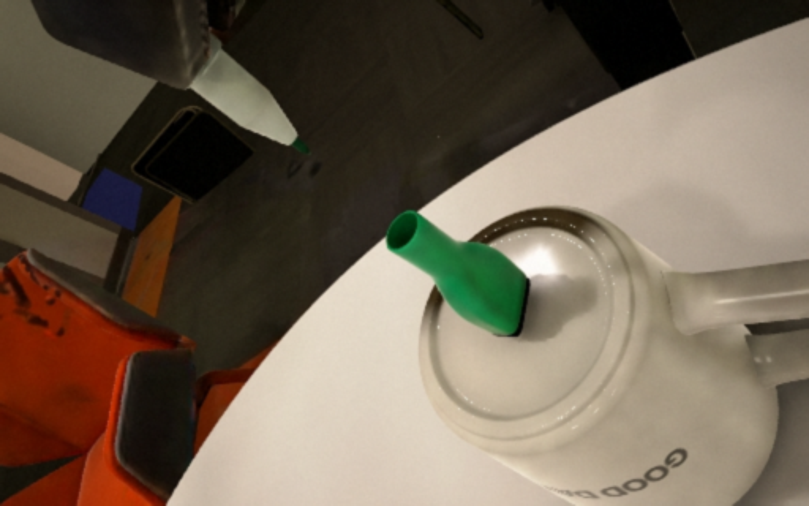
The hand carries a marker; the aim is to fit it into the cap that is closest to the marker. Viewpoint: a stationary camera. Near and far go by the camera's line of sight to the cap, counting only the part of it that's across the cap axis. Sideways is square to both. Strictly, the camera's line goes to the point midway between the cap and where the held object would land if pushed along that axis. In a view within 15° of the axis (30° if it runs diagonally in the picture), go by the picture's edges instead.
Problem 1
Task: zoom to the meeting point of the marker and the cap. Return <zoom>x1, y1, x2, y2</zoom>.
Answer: <zoom>130, 10, 470, 350</zoom>
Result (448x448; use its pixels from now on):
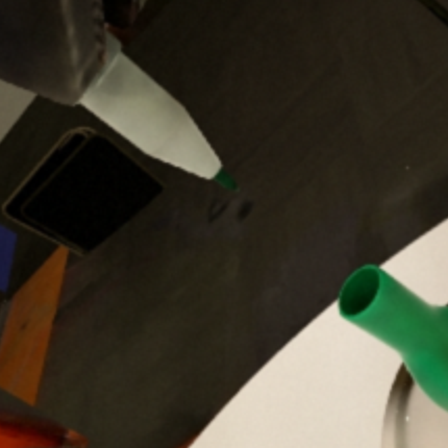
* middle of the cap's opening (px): (359, 291)
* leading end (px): (240, 192)
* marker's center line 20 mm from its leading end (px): (128, 100)
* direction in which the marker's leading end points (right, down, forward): [0.64, 0.50, 0.58]
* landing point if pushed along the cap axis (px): (360, 276)
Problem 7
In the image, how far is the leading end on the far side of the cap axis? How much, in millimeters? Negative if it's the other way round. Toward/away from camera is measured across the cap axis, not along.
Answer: +2
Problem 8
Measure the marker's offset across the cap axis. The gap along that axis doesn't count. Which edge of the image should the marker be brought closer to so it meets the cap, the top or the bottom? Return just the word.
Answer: bottom
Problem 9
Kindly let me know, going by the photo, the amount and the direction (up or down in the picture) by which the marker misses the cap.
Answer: Up, 2 mm
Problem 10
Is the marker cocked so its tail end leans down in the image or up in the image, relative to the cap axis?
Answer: up
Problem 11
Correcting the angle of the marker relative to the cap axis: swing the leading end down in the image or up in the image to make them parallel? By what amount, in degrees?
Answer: up, 4°
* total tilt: 5°
